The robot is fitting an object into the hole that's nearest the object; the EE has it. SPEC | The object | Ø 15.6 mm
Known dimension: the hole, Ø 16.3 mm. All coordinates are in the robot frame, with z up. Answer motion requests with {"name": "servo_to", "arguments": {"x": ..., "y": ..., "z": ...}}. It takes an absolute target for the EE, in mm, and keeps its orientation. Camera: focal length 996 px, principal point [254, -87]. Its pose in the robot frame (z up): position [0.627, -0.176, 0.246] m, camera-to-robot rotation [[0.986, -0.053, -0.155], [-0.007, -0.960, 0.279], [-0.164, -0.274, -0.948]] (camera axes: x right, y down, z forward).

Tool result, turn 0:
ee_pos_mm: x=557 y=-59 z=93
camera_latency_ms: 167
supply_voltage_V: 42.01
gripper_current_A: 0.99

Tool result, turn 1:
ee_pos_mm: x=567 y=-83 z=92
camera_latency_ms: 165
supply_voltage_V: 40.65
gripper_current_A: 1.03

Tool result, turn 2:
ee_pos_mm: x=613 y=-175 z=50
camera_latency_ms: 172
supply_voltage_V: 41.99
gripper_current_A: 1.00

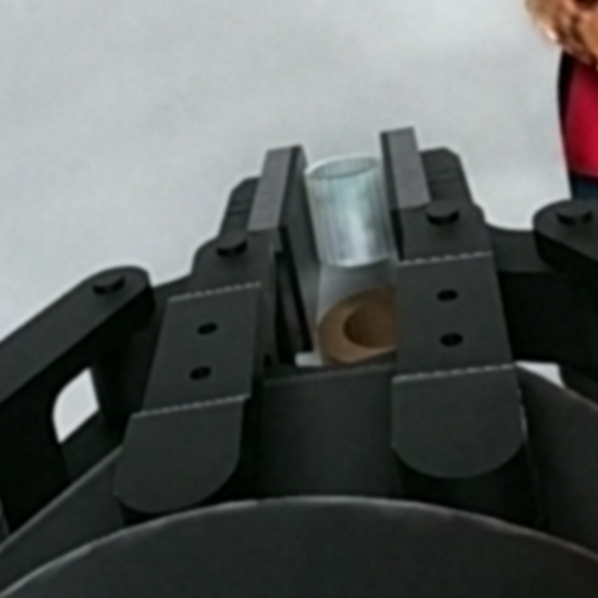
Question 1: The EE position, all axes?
x=613 y=-175 z=50

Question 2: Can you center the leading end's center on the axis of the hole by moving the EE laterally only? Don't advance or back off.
{"name": "servo_to", "arguments": {"x": 616, "y": -177, "z": 54}}

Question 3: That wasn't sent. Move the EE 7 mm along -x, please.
{"name": "servo_to", "arguments": {"x": 606, "y": -175, "z": 50}}

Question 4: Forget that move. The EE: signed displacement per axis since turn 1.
x=46 y=-92 z=-42
